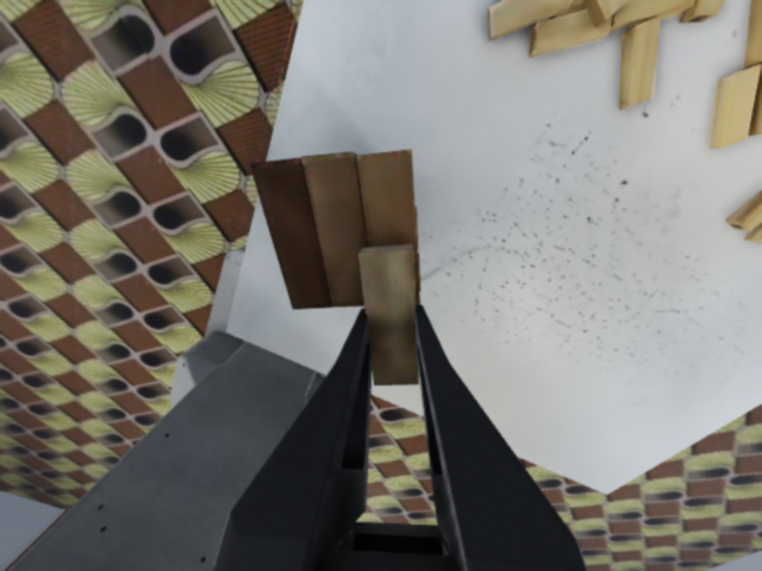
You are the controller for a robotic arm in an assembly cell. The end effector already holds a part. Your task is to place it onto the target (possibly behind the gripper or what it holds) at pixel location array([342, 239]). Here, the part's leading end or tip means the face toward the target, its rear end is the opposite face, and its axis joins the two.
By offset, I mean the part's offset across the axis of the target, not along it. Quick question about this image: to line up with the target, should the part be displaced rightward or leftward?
It should be displaced leftward.
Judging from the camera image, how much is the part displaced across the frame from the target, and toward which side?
33.8 mm toward the right
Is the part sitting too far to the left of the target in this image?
No
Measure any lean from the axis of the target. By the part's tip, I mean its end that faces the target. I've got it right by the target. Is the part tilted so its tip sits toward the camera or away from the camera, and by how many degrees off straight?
Tip away from the camera, 3.7°
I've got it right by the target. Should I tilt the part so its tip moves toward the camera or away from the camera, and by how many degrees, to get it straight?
Tip toward the camera, 3.7°
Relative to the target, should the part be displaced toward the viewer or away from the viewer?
Toward the viewer
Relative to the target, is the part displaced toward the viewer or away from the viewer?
Away from the viewer
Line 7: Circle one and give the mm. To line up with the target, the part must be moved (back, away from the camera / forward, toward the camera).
Forward, toward the camera, 26.0 mm
